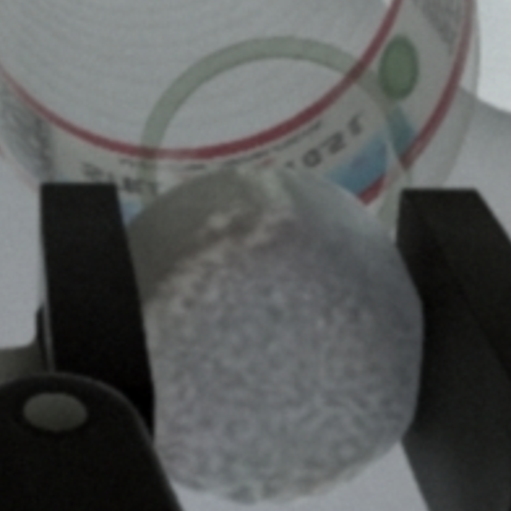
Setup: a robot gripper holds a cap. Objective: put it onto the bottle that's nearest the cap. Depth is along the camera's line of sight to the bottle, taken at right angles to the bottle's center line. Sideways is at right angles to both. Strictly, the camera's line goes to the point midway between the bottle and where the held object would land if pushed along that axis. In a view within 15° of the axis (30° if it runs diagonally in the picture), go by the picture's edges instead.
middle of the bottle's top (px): [292, 212]
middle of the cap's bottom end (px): [249, 308]
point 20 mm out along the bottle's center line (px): [332, 311]
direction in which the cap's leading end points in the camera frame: [-0.01, -0.27, 0.96]
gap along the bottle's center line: 10.3 mm
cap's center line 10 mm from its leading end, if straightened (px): [266, 363]
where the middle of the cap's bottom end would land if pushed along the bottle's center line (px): [233, 258]
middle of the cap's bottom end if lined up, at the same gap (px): [312, 260]
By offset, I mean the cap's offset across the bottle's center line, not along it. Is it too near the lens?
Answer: No
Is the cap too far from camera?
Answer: Yes
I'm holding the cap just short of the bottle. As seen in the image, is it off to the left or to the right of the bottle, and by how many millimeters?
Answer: To the left, 6.8 mm
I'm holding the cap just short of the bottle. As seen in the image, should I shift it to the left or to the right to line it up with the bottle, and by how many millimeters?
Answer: To the right, 6.8 mm
